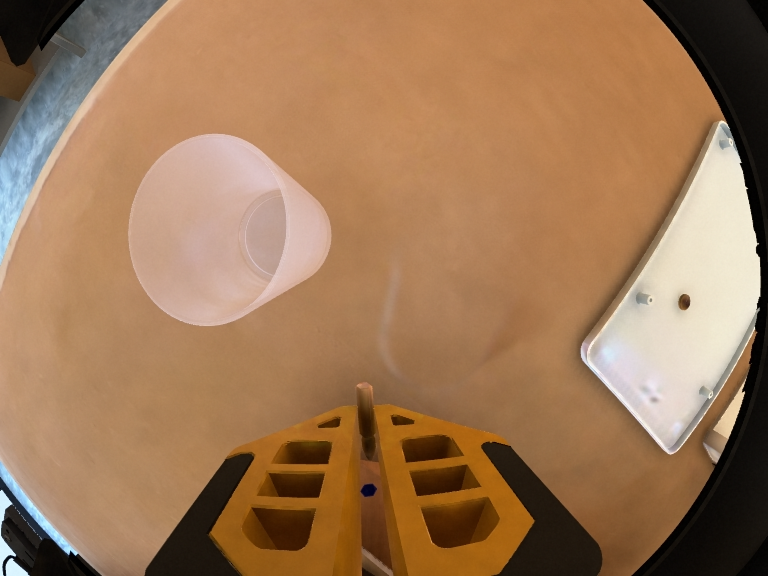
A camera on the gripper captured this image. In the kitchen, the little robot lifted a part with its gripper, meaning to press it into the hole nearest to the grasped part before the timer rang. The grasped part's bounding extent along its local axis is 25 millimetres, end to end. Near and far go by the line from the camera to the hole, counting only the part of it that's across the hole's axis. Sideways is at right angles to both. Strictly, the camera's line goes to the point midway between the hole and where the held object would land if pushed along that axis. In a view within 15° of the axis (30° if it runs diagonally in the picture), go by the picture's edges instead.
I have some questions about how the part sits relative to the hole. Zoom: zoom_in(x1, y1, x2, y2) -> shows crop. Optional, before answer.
zoom_in(260, 380, 410, 530)
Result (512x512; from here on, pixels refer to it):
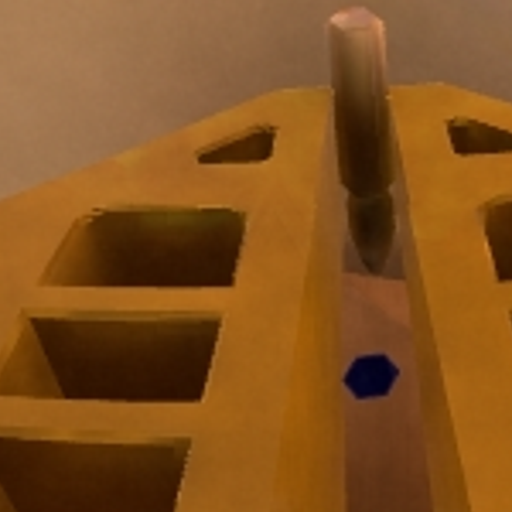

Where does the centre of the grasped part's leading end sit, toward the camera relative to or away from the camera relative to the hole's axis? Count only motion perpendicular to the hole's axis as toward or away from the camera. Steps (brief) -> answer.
Leading end at (375, 267), hole at (371, 376)
Gap along the axis ≈ 20.7 mm
Pushed straight in, it lands at (425, 378)
Its miss has a component of 24.0 px toward the camera
Scale that way ≈ 8.36 px/mm
Offset = 24.0 / 8.36 = 2.9 mm
Final answer: toward

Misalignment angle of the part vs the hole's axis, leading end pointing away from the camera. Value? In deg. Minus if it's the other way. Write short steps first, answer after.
Leading end at (375, 267)
20 mm back along its center line: (357, 75)
If it were straight, that would be at (313, 121)
The difference has a component of 33.5 px away from the camera
At about 9.29 px/mm, that's 33.5 / 9.29 = 3.6 mm
Its back end leans asin(3.6 / 20) = 10° that way, so its leading end points toward the camera
Final answer: -10

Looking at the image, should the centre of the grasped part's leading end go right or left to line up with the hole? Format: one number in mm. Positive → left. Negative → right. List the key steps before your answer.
Leading end at (375, 267), hole at (371, 376)
Gap along the axis ≈ 20.7 mm
Pushed straight in, it lands at (425, 378)
Its miss has a component of 47.7 px right
Scale that way ≈ 10.13 px/mm
Offset = 47.7 / 10.13 = 4.7 mm
Final answer: +4.7

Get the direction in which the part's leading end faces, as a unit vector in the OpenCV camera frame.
[0.05, 0.97, 0.24]

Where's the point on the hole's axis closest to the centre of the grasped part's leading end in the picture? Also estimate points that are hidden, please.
(314, 265)
